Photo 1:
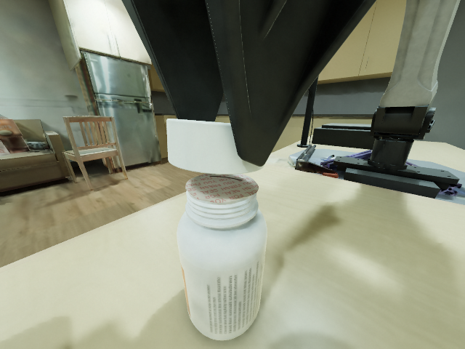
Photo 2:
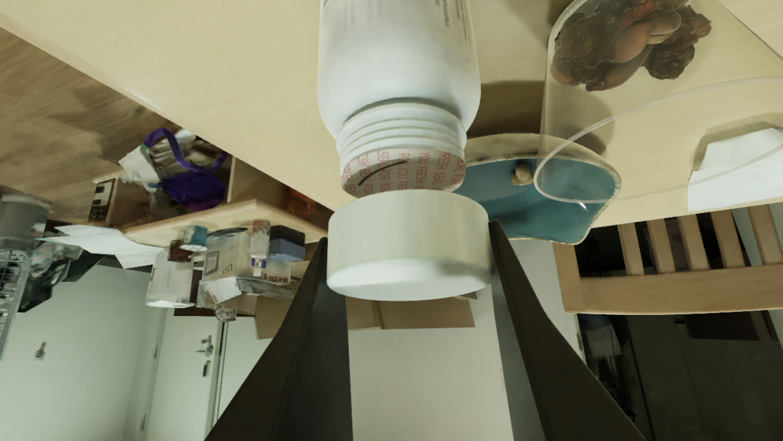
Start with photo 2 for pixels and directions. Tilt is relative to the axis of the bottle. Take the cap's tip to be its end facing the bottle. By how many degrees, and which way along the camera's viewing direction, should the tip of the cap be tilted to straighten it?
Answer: 5° toward the camera
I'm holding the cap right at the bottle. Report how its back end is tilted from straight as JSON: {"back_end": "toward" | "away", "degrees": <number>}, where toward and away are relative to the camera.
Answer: {"back_end": "toward", "degrees": 5}
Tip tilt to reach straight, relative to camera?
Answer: 5° toward the camera.
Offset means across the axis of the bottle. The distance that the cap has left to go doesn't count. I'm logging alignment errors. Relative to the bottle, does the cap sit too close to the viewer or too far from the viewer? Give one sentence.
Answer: It sits too far from the viewer.
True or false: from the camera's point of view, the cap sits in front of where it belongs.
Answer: False
